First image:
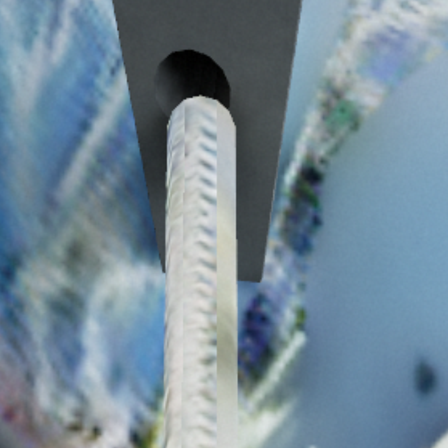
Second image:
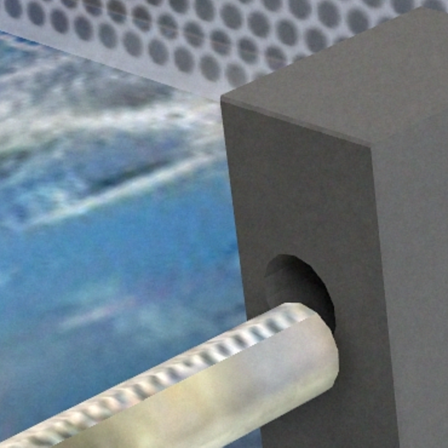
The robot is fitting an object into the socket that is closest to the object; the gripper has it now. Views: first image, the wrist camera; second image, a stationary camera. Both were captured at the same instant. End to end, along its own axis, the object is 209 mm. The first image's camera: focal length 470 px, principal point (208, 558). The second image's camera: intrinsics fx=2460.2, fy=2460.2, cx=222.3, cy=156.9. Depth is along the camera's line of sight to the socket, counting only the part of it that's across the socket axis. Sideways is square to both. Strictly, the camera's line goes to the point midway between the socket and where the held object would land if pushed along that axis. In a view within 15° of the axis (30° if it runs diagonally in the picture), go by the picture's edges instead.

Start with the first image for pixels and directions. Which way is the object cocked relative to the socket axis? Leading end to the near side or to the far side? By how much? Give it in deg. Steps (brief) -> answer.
If it were straight, the object would be seen about 46° from end-on
It's seen about 40° from end-on
Its rear end leans 46 - 40 = 6° to the near side, so its leading end points to the far side
Answer: far side, 6 degrees

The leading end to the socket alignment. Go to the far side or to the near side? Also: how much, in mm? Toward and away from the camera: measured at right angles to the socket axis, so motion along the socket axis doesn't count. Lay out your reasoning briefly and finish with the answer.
The first image: leading end at (201, 133), socket at (192, 93)
The second image: leading end at (303, 348), socket at (299, 302)
Let g be the gap along the axis, d the offset away from the first image's camera, and s the offset to the right in the first image
s ≈ 3.5 mm
In the first image it looks 7.0 mm out along the axis: 0.69 g + 0.72 d - 0.01 s = 7.0
In the second image it looks 7.9 mm across the axis (down is positive): 0.73 d + 0.68 s = 7.9
Solving: g = 2.3 mm, d = 7.6 mm
Answer: near side, 7.6 mm

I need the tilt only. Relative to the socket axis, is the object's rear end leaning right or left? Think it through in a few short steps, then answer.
Leading end at (201, 133)
50 mm back along its center line: (200, 307)
If it were straight, that would be at (179, 318)
The difference has a component of 19.0 px right
At about 3.95 px/mm, that's 19.0 / 3.95 = 4.8 mm
Its rear end leans asin(4.8 / 50) = 6° that way, so its leading end points left
Answer: right
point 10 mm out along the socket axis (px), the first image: (187, 132)
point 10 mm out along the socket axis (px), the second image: (260, 322)
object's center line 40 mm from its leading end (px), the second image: (156, 423)
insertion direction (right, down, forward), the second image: [0.74, -0.34, 0.58]
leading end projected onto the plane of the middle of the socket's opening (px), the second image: (312, 343)
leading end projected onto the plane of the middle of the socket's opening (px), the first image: (202, 125)
